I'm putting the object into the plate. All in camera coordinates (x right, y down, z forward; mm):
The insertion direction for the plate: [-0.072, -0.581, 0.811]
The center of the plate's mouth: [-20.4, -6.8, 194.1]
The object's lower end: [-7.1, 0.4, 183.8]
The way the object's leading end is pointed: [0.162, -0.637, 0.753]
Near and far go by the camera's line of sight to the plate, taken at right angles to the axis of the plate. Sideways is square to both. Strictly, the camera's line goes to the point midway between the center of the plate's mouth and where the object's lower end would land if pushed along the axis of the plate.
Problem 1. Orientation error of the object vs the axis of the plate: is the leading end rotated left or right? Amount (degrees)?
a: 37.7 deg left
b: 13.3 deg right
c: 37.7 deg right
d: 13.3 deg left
b

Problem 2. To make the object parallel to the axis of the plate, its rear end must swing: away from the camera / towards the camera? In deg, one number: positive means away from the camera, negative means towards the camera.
-5.0

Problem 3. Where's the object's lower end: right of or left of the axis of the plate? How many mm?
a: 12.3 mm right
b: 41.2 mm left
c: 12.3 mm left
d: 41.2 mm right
a

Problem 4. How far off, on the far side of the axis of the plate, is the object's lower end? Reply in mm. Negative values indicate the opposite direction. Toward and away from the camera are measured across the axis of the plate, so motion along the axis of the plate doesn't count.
-0.4
